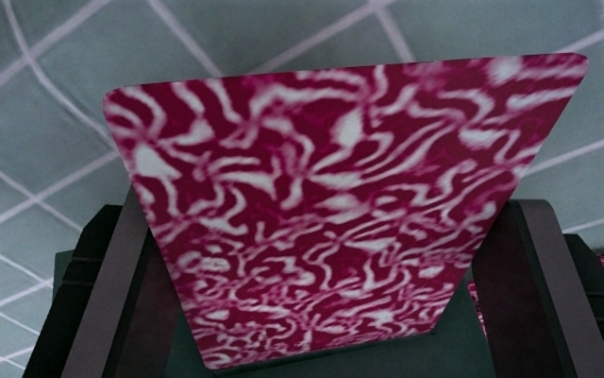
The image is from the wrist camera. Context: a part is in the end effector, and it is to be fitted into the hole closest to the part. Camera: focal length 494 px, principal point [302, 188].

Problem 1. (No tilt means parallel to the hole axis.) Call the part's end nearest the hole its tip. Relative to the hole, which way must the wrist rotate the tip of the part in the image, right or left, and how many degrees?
Right, 5 degrees

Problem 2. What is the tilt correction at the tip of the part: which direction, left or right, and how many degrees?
Right, 5°

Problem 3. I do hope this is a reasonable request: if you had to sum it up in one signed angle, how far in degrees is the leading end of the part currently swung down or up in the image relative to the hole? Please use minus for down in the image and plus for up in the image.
-9°
